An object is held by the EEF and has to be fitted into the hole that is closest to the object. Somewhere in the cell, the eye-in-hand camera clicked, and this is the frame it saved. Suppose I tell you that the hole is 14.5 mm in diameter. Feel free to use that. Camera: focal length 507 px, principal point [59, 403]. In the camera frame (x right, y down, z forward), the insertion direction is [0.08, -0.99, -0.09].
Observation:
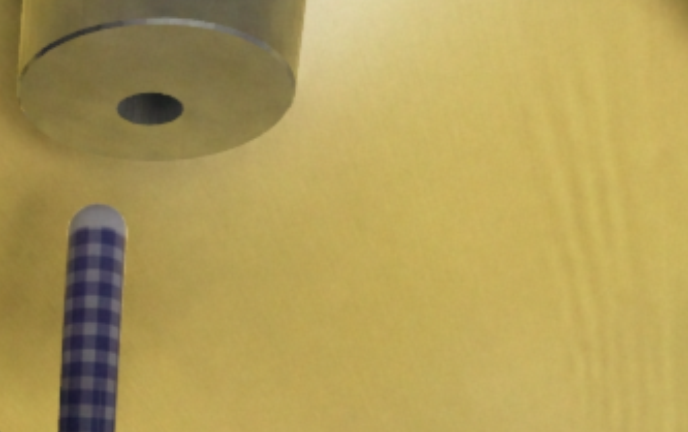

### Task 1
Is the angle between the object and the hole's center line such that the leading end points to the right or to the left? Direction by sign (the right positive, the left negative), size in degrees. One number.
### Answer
-1.9
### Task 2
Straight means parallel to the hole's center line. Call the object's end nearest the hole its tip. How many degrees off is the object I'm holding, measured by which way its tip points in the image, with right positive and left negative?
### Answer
-1.9°
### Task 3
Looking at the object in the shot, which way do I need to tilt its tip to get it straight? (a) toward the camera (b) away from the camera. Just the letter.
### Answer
a
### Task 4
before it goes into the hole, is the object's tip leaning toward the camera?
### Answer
no
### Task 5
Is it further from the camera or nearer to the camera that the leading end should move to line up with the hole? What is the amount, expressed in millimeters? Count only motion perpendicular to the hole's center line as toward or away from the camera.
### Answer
1.8 mm nearer
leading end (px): [98, 208]
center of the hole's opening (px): [149, 109]
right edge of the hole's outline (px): [183, 111]
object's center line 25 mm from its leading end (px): [92, 313]
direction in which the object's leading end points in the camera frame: [0.06, -0.99, 0.15]
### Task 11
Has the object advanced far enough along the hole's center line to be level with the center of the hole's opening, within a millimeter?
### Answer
no
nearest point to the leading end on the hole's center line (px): [140, 208]
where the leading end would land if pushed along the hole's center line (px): [106, 112]
